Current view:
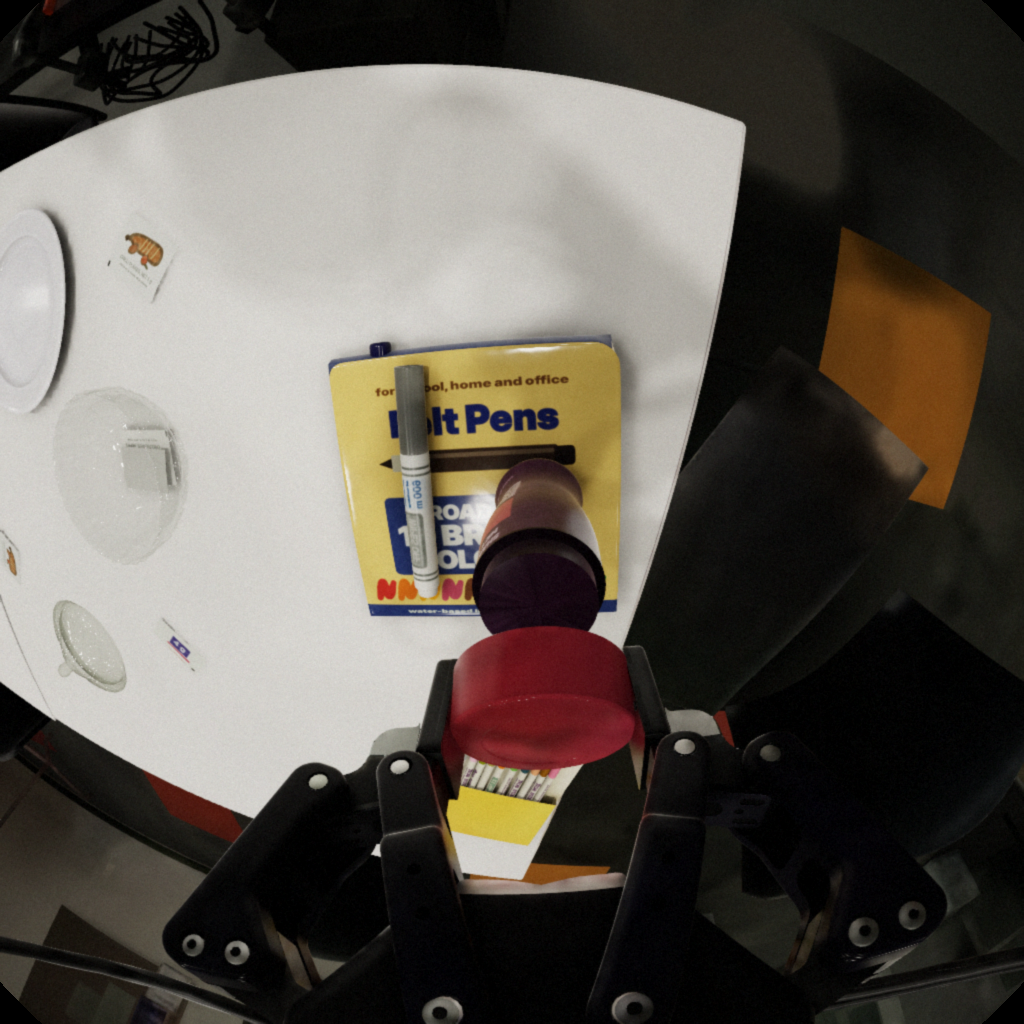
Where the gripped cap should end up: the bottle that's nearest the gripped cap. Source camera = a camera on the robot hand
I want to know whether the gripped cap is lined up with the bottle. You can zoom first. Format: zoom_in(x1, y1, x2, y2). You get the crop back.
zoom_in(450, 470, 770, 790)
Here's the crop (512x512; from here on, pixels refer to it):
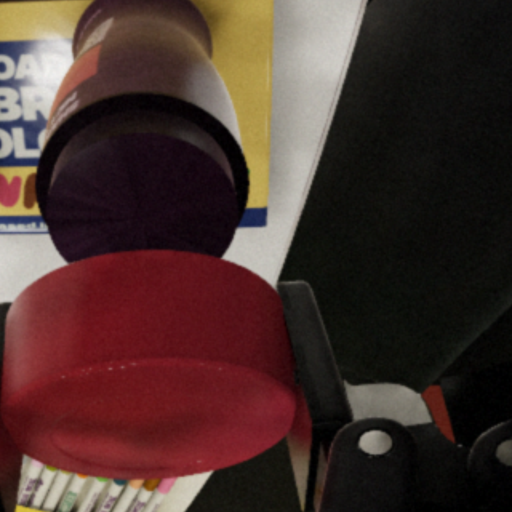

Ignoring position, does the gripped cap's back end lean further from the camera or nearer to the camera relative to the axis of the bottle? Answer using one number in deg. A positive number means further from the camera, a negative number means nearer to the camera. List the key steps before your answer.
Leading end at (145, 330)
20 mm back along its center line: (149, 432)
If it were straight, that would be at (145, 412)
The difference has a component of 24.1 px further from the camera
At about 4.0 px/mm, that's 24.1 / 4.0 = 6.0 mm
Its back end leans asin(6.0 / 20) = 17° that way, so its leading end points nearer to the camera
=> 17
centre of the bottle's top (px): (142, 218)
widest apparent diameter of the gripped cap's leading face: 279 px
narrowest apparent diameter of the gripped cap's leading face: 142 px
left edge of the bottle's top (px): (45, 217)
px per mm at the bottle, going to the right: 4.6
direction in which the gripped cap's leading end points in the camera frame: [0.00, -0.64, 0.77]
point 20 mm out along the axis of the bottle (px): (141, 273)
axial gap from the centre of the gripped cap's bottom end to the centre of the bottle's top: 36.6 mm
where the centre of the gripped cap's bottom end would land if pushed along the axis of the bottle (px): (145, 219)
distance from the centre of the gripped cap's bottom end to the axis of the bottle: 0.8 mm
